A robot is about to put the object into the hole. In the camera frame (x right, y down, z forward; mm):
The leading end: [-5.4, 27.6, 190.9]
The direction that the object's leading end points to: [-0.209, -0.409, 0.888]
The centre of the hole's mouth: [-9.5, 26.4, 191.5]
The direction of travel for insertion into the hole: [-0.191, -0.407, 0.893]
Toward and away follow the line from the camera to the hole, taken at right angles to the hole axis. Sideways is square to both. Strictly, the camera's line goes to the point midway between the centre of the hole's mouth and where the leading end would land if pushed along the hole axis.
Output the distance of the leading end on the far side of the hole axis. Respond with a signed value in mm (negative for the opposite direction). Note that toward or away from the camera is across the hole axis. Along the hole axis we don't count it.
1.6

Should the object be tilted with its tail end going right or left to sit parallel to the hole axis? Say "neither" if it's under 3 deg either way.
neither

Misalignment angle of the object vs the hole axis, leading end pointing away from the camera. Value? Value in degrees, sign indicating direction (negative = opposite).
-0.5

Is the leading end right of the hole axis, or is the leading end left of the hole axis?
Right
